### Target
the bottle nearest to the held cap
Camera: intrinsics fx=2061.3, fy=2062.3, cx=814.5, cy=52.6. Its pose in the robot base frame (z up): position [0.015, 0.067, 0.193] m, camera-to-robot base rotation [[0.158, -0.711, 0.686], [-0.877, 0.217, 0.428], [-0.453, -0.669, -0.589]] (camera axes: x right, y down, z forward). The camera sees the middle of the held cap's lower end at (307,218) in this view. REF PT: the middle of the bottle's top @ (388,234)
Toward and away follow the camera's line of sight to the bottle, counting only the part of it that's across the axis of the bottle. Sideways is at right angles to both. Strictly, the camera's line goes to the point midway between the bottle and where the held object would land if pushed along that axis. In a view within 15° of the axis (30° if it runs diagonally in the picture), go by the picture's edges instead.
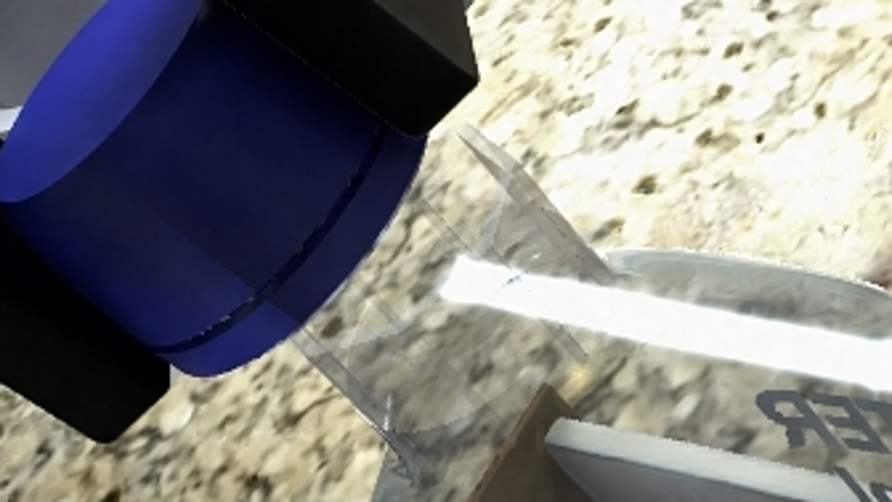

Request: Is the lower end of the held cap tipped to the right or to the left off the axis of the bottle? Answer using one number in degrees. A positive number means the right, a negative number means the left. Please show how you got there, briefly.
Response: Lower end at (307,218)
20 mm back along its center line: (118,79)
If it were straight, that would be at (155,60)
The difference has a component of 40.9 px to the left
At about 13.06 px/mm, that's 40.9 / 13.06 = 3.1 mm
Its back end leans asin(3.1 / 20) = 9° that way, so its lower end points to the right
Final answer: 9

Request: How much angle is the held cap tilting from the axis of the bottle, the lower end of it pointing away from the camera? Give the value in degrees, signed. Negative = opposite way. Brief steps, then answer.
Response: If it were straight, the held cap would be seen about 59° from end-on
It's seen about 67° from end-on
Its back end leans 67 - 59 = 8° further from the camera, so its lower end points nearer to the camera
Final answer: -8

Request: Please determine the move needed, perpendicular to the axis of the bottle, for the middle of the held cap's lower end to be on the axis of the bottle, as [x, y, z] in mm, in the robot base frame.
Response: [4.0, -1.6, 0.0]

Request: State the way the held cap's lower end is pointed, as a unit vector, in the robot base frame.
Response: [0.03, -0.20, -0.98]

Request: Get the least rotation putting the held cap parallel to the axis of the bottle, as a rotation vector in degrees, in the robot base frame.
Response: [12, 2, 0]

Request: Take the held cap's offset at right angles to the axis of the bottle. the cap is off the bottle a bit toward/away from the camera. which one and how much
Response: toward, 1.6 mm

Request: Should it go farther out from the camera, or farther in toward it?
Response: Farther out from the camera, 1.6 mm.

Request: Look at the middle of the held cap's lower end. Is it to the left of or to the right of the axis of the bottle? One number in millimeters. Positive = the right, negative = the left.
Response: -4.1

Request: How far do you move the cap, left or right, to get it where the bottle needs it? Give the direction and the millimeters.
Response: 4.1 mm right
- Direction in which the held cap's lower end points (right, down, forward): [0.63, 0.59, 0.51]
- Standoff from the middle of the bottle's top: 7.6 mm
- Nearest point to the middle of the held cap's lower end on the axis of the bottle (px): (337,179)
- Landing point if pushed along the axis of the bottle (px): (360,273)
